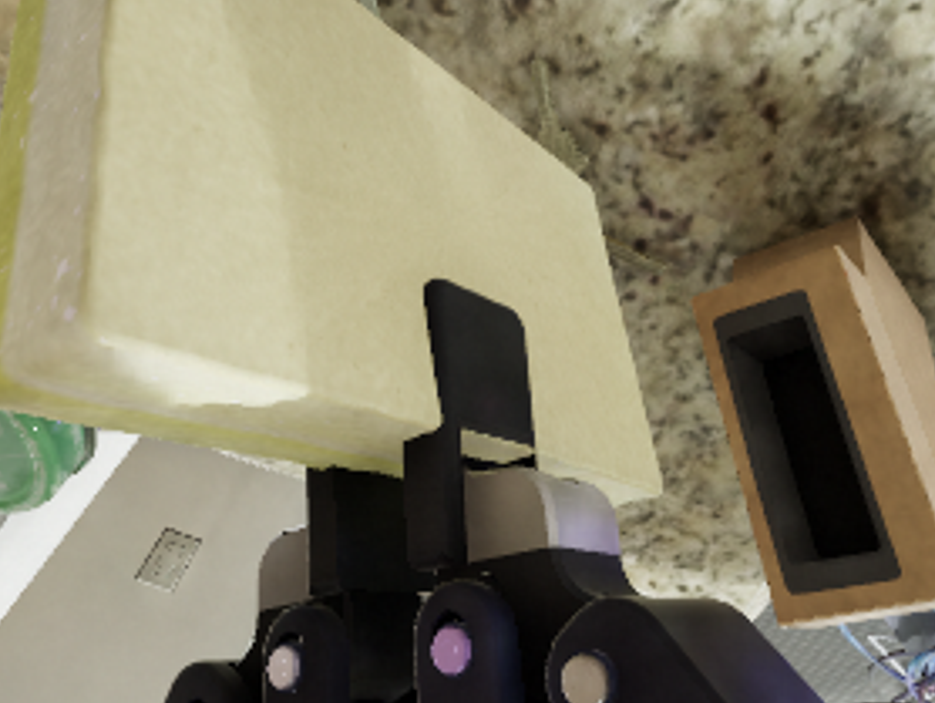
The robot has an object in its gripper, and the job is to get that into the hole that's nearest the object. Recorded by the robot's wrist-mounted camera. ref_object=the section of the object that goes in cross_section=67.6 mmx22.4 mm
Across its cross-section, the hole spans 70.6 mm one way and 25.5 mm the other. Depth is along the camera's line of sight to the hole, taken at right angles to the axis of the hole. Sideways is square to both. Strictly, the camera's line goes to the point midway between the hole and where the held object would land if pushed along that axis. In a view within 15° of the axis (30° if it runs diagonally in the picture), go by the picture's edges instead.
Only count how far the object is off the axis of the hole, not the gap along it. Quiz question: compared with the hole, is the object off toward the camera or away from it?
Away from it
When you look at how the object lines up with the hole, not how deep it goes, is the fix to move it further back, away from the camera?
No
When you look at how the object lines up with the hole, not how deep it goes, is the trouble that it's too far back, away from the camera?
Yes
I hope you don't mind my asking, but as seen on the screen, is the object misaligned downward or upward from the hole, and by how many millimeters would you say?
Downward, 4.1 mm
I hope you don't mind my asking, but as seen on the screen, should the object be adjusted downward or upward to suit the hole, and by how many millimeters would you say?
Upward, 4.1 mm
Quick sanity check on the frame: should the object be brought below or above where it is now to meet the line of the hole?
Above
